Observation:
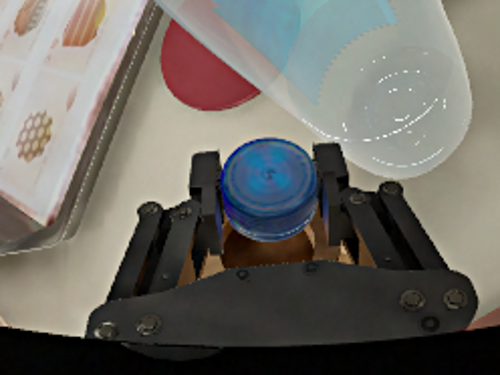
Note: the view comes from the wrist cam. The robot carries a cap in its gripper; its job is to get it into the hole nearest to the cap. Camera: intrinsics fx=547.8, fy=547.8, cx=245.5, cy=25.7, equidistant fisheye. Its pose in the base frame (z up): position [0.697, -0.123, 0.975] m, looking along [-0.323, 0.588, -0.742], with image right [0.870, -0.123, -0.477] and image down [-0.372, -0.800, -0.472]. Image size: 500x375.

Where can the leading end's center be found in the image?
[270, 201]

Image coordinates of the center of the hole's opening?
[266, 244]

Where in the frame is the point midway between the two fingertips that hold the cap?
[267, 161]

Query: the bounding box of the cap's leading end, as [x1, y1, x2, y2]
[223, 163, 316, 242]

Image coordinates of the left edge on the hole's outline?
[218, 248]

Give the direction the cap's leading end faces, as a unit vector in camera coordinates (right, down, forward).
[0.06, 0.76, 0.65]

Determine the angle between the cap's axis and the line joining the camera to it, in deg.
31°

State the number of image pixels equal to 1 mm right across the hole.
3.0

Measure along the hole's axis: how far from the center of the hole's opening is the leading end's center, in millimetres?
6.9 mm

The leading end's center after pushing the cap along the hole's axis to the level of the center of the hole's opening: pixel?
[270, 210]

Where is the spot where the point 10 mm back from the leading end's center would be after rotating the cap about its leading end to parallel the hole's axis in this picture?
[269, 188]

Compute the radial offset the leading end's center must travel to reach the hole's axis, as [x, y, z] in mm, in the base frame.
[-2.0, -12.7, 3.1]

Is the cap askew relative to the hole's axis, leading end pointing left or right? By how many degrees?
left, 1°

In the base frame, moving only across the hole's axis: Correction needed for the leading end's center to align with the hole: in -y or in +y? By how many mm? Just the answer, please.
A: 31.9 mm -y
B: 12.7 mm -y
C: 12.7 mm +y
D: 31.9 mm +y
B

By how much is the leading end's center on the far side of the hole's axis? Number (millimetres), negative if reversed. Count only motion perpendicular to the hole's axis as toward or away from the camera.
13.0

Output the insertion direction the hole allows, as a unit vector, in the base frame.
[-0.43, -0.15, -0.89]

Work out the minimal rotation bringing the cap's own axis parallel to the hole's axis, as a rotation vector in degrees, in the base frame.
[4, -1, -2]

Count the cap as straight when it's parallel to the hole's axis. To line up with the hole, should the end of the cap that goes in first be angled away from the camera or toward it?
away
